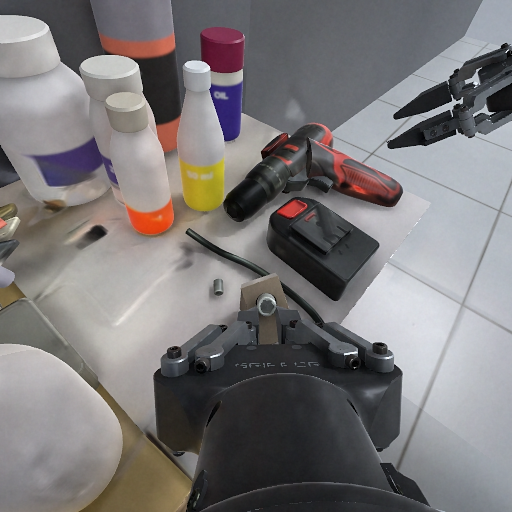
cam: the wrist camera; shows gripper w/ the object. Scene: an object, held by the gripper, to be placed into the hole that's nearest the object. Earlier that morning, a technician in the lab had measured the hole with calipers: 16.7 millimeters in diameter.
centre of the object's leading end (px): (266, 301)
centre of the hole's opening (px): (266, 303)
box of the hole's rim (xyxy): [255, 292, 277, 314]
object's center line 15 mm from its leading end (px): (266, 306)
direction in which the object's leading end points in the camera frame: [0.01, -0.06, 1.00]

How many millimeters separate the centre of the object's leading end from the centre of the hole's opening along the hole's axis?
Hard to tell when looking along the axis: roughly 0 to 12 mm. A look from the side would help.
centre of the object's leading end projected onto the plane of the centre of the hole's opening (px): (266, 301)
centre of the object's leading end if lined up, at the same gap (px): (266, 303)
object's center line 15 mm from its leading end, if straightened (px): (267, 305)

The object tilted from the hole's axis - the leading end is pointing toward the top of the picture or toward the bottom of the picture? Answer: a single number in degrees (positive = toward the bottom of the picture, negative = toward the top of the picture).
-2

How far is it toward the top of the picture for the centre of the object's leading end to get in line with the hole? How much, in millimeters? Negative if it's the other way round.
-1.5
